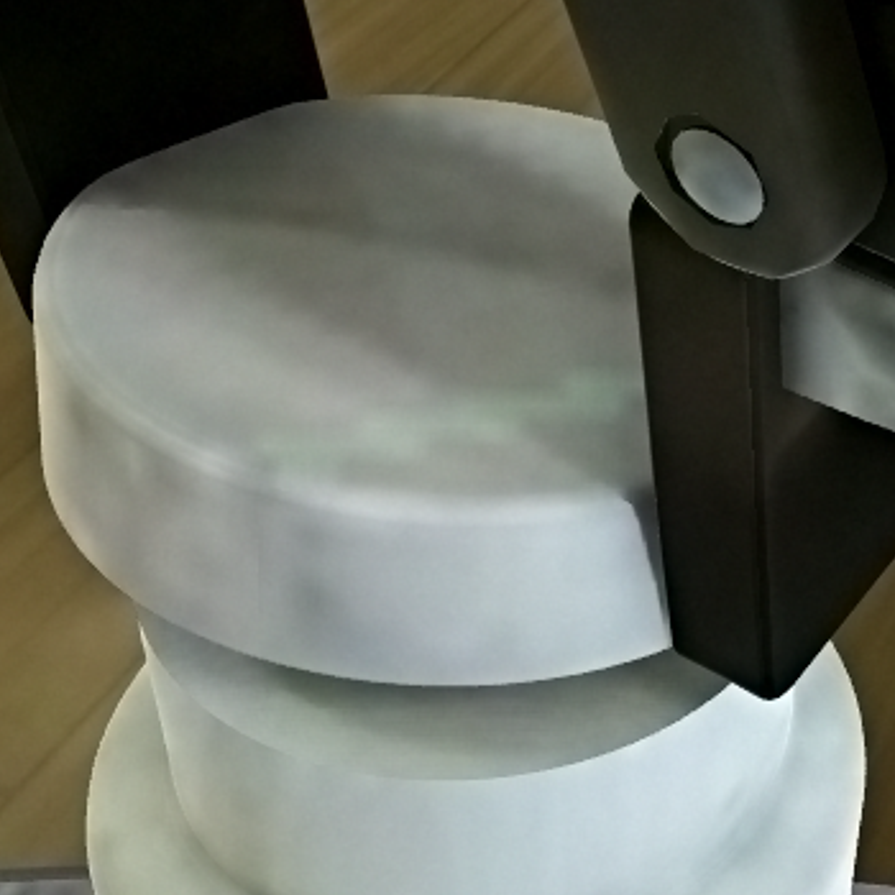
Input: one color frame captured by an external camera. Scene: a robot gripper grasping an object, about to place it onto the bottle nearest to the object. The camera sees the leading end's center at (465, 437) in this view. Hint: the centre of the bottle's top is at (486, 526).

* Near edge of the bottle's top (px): (500, 779)
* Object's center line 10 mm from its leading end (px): (475, 309)
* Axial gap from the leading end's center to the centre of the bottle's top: 4 mm
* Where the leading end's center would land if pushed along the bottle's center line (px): (468, 481)

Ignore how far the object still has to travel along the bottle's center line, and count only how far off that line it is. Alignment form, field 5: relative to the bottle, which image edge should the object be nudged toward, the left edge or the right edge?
Right edge

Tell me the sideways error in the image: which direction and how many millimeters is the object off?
Left, 1 mm

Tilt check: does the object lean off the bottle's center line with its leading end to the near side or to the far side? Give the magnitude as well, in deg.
Near side, 5°

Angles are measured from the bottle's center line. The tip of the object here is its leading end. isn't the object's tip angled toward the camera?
yes

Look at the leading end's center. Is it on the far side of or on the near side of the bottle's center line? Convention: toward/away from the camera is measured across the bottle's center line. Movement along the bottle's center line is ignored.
Far side

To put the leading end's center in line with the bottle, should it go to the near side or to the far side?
Near side
